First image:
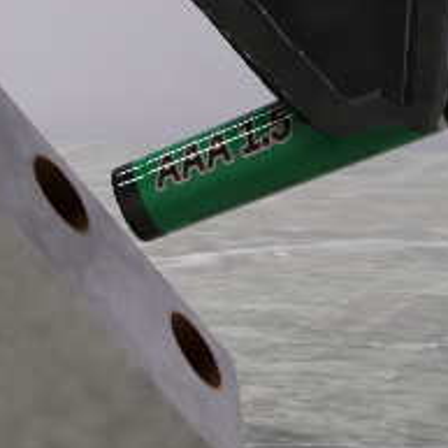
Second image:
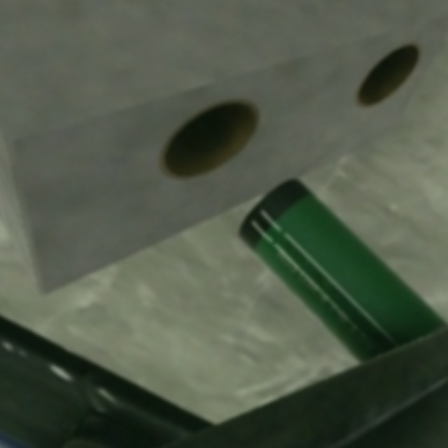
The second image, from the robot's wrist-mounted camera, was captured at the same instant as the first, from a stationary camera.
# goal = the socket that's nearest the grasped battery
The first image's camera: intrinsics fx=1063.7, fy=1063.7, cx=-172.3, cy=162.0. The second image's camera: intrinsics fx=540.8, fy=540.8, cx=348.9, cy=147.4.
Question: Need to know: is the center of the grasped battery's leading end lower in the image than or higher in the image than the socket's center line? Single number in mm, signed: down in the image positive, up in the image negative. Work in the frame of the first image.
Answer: 6

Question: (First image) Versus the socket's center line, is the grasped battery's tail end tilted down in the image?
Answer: yes

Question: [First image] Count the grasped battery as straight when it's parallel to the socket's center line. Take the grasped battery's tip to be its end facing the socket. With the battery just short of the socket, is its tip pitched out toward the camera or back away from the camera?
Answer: Out toward the camera

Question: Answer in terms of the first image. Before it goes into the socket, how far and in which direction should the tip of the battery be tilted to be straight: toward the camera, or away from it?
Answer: 1.8° away from the camera

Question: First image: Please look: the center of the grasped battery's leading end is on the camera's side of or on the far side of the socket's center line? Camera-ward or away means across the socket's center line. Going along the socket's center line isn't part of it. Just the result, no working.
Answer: camera's side

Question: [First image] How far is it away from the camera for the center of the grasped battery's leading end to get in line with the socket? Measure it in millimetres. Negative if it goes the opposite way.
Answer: 4
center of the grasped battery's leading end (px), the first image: (125, 207)
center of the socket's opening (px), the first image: (61, 193)
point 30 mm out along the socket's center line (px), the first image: (262, 64)
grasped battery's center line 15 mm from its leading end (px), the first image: (242, 160)
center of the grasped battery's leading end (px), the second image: (265, 205)
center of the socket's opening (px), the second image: (211, 140)
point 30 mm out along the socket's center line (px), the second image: (377, 362)
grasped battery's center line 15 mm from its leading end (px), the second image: (354, 293)
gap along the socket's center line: 8 mm
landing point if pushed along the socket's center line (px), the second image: (232, 161)
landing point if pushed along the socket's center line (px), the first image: (77, 236)
